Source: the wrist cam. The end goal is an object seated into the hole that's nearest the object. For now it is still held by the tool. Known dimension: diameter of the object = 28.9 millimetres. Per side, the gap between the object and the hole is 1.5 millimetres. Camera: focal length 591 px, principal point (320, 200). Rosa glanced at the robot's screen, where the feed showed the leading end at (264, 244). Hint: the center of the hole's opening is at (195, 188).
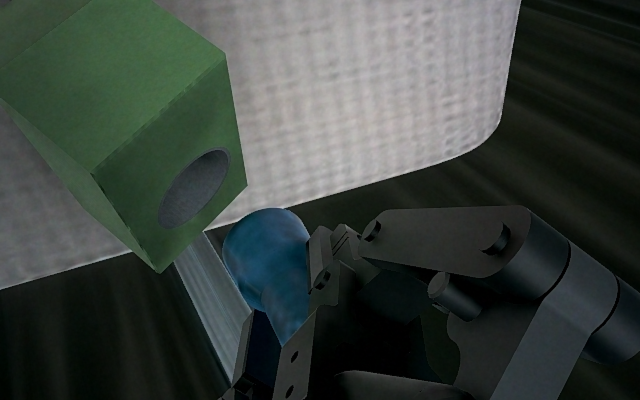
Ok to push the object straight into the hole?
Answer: Not yet. Tilt the object's rear end 14 deg up in the image and 36 deg away from the camera, pivoting on its leading end. Then push it straight in.
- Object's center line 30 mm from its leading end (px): (296, 302)
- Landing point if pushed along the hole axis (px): (195, 188)
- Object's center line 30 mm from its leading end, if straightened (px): (334, 300)
